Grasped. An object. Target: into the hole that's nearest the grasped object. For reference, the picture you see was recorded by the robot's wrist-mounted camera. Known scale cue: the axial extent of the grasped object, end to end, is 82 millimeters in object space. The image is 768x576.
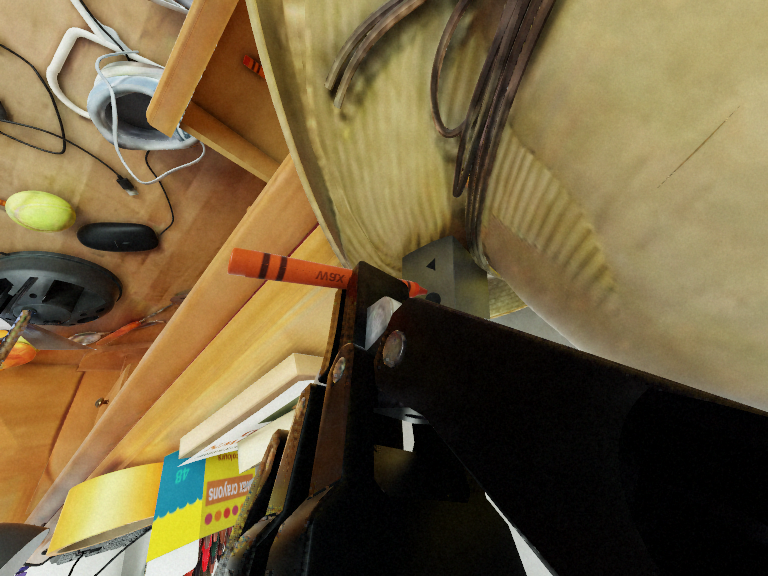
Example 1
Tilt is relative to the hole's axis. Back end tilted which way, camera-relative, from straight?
Toward the camera.

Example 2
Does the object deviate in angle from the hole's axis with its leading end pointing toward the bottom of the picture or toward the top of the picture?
up

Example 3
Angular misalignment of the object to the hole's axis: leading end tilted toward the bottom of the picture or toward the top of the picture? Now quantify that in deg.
3.0° up

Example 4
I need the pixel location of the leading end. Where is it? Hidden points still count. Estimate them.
(425,292)

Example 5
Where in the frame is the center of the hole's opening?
(432,300)

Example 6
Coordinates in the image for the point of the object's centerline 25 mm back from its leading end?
(388,286)

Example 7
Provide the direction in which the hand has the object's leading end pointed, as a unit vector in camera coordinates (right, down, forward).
[0.74, 0.11, 0.67]

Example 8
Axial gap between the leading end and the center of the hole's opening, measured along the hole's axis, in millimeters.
7.3 mm

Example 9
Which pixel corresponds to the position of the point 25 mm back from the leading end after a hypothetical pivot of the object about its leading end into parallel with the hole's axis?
(388,282)

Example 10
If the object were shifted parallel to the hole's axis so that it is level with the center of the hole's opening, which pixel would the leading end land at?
(435,294)
